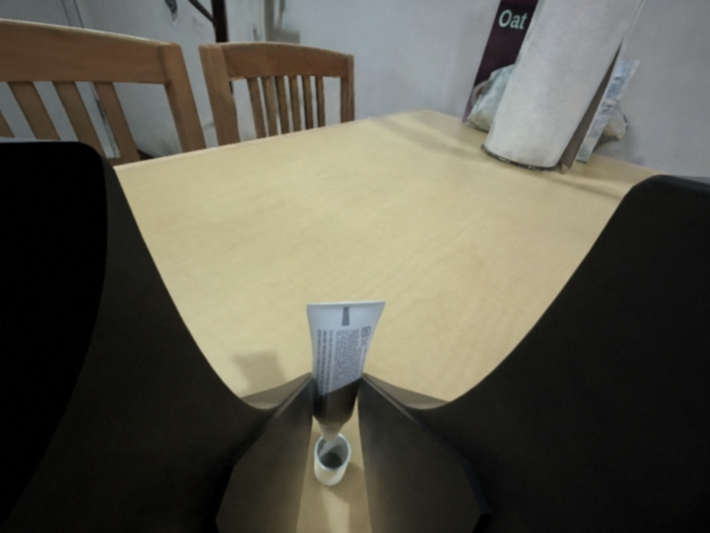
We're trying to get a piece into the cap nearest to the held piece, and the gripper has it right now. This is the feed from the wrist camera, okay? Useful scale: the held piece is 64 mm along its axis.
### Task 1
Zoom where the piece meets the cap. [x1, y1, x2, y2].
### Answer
[250, 370, 390, 510]
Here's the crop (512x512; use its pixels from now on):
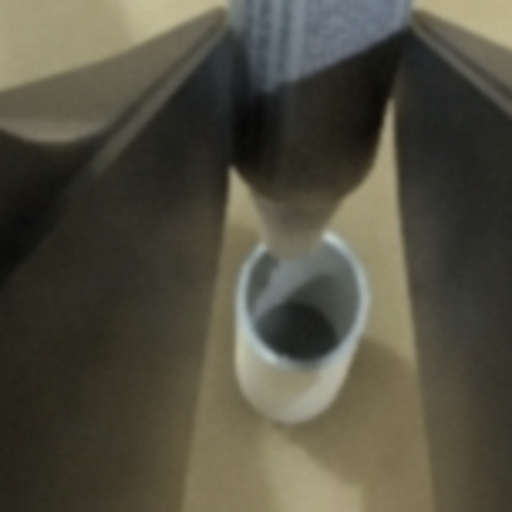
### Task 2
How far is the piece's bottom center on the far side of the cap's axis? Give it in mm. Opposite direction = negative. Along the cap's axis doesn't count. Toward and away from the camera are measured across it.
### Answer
2.1
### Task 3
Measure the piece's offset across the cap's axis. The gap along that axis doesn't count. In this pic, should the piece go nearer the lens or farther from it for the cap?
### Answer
Nearer
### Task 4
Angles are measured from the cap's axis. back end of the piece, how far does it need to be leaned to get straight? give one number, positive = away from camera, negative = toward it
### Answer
-10°
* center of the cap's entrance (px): [303, 295]
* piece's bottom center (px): [291, 235]
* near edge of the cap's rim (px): [291, 359]
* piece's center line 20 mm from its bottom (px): [307, 110]
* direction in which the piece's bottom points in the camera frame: [-0.12, 0.88, 0.46]
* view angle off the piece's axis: 34°
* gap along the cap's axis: 9.0 mm
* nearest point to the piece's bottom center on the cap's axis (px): [310, 260]
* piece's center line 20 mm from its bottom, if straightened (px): [308, 144]
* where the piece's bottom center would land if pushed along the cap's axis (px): [285, 270]
